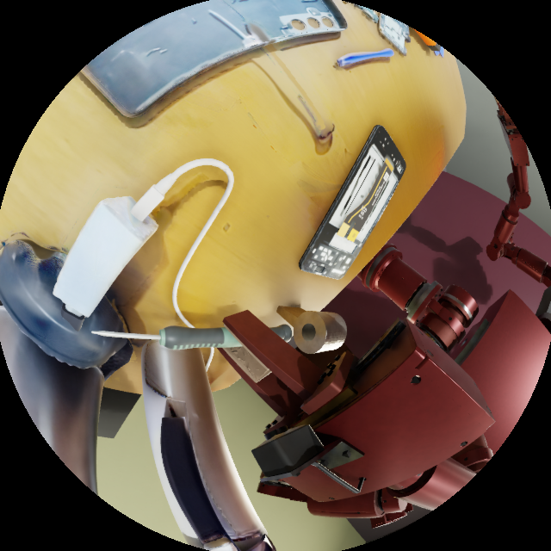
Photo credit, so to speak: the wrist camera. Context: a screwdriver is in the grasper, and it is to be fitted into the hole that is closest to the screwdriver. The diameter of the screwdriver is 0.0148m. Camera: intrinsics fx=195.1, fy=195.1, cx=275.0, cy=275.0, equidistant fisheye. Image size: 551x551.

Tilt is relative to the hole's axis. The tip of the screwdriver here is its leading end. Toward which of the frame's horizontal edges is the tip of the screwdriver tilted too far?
Toward the top edge
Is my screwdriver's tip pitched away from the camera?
Yes.
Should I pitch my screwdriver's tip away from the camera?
No.
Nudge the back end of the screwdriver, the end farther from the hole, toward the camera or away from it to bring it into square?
Away from it
